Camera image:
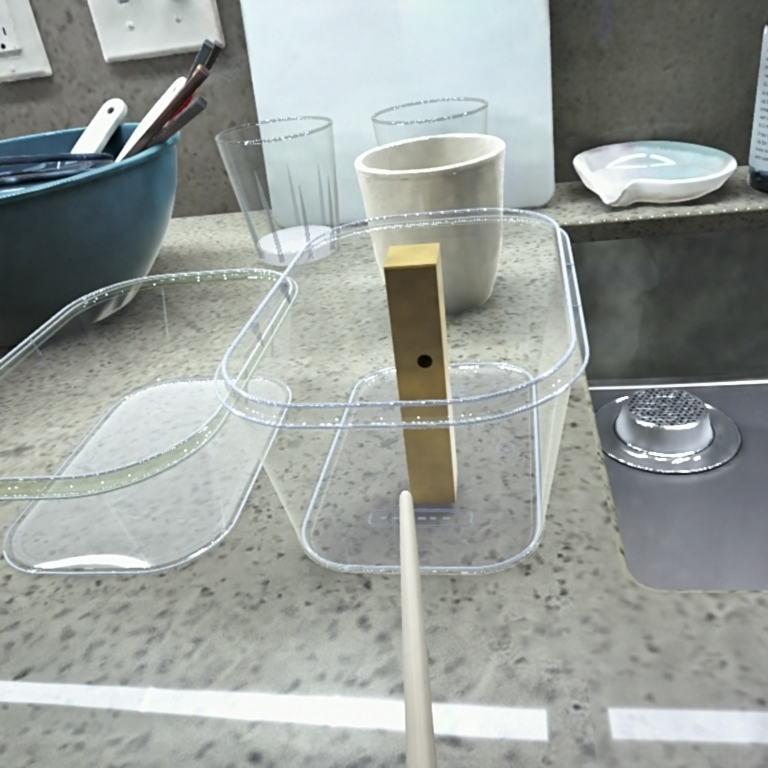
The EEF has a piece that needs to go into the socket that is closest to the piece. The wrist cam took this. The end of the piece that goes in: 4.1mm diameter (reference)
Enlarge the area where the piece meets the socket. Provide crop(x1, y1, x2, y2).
crop(180, 250, 520, 590)
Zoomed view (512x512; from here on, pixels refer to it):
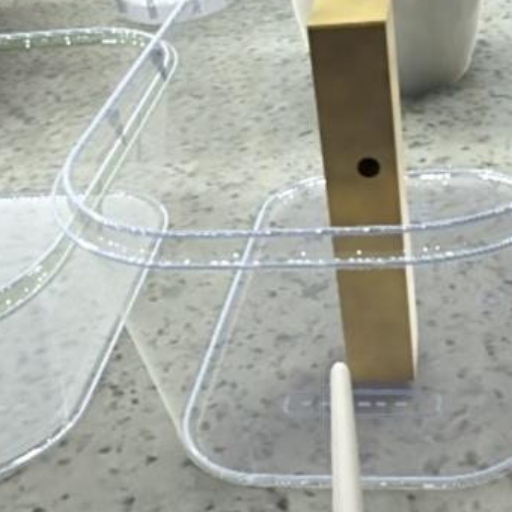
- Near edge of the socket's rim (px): (370, 157)
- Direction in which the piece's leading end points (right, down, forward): [-0.02, -0.57, 0.82]
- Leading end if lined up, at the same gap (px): (340, 369)
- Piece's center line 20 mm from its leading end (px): (344, 448)
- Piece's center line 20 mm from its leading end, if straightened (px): (329, 441)

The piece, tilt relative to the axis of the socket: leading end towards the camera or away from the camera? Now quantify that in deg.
4° towards

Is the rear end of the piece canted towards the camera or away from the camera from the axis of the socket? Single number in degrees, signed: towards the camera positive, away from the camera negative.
-4

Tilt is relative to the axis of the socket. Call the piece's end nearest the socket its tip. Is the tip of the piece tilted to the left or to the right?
The tip is tilted to the left.

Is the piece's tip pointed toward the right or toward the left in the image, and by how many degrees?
Toward the left, 8°
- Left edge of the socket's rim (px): (356, 166)
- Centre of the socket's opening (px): (368, 167)
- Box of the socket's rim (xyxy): [356, 157, 380, 177]
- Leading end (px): (339, 366)
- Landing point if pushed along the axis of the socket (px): (368, 164)

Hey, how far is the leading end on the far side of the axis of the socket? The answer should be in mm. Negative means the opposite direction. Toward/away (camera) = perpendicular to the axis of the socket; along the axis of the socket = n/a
-1

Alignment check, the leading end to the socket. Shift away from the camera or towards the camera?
Away
